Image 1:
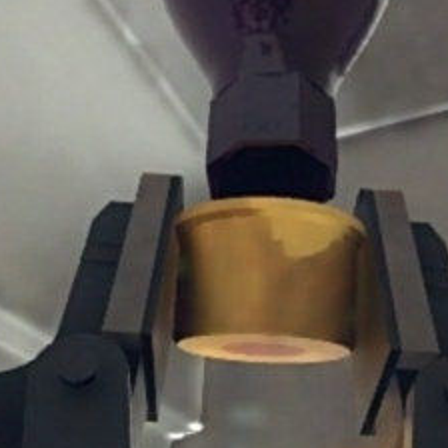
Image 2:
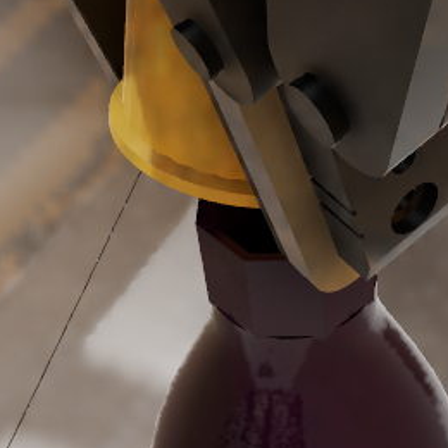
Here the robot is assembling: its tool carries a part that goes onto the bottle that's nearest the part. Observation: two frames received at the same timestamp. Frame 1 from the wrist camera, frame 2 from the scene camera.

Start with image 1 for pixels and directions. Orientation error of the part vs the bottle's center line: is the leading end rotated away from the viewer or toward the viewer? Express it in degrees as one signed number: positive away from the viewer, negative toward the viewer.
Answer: -14.0
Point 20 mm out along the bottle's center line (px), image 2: x=276, y=76
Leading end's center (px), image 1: x=268, y=234
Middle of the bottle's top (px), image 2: x=286, y=196
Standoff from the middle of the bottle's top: 16 mm
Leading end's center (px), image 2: x=244, y=128
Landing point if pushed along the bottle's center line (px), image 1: x=269, y=162
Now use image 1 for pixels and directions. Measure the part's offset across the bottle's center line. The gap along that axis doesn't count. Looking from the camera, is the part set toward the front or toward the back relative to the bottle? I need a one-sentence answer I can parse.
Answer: It is set toward the front.
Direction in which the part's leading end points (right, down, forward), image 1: [0.05, -0.97, 0.25]
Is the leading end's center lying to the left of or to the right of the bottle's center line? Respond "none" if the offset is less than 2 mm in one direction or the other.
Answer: none
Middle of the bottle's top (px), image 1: x=271, y=182
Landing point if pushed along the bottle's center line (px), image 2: x=255, y=219
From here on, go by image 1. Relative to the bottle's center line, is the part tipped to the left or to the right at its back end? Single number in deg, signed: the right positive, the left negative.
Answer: -1.4
